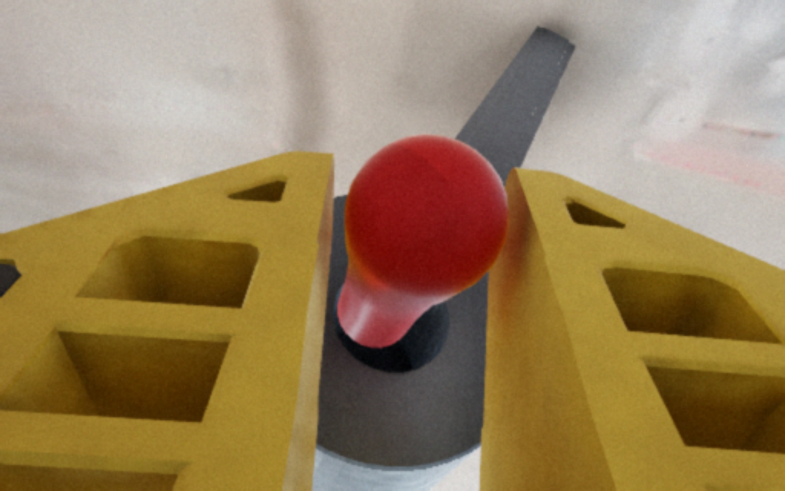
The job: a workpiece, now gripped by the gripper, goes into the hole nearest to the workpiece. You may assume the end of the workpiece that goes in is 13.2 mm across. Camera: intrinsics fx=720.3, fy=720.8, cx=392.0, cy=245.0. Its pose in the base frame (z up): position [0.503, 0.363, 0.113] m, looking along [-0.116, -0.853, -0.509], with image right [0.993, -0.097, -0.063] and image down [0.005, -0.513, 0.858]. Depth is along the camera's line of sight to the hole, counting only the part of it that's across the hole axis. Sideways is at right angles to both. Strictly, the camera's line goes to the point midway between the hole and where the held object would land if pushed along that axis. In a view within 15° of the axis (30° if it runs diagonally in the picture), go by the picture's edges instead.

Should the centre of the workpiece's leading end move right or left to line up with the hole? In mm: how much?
Right, 2.5 mm

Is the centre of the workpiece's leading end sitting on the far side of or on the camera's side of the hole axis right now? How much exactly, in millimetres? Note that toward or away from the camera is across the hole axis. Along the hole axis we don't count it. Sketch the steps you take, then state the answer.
Leading end at [374, 311], hole at [392, 315]
Gap along the axis ≈ 5.5 mm
Pushed straight in, it lands at [367, 327]
Its miss has a component of 20.4 px towards the camera
Scale that way ≈ 6.23 px/mm
Offset = 20.4 / 6.23 = 3.3 mm
Final answer: Camera's side, 3.3 mm

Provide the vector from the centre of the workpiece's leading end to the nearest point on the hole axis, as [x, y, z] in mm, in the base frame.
[3.3, -1.0, -2.3]

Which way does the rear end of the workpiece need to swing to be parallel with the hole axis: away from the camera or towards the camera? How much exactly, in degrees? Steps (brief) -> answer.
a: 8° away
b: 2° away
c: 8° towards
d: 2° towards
If it were straight, the workpiece would be seen about 26° from end-on
It's seen about 18° from end-on
Its rear end leans 26 - 18 = 8° towards the camera, so its leading end points away from the camera
Final answer: a

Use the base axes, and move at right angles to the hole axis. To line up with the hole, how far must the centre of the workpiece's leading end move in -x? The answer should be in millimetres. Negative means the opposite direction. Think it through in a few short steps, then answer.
Move right ≈ 2.5 mm, along [0.91, -0.27, 0.31]
Move away from the camera ≈ 3.3 mm, along [0.29, -0.09, -0.95]
x: 2.5 × 0.91 + 3.3 × 0.29 = 3.2 mm
Final answer: -3.2

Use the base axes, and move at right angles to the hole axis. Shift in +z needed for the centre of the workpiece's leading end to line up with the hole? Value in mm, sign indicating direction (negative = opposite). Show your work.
Move right ≈ 2.5 mm, along [0.91, -0.27, 0.31]
Move away from the camera ≈ 3.3 mm, along [0.29, -0.09, -0.95]
z: 2.5 × 0.31 + 3.3 × -0.95 = -2.4 mm
Final answer: -2.4

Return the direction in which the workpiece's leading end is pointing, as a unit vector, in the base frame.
[-0.28, -0.95, -0.15]

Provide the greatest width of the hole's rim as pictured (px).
119 px

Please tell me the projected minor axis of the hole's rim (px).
106 px

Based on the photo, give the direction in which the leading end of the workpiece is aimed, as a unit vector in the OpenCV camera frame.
[-0.17, 0.36, 0.92]

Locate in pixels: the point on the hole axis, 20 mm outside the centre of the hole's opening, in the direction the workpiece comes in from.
[423, 249]

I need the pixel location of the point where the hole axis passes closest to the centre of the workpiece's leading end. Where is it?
[399, 299]
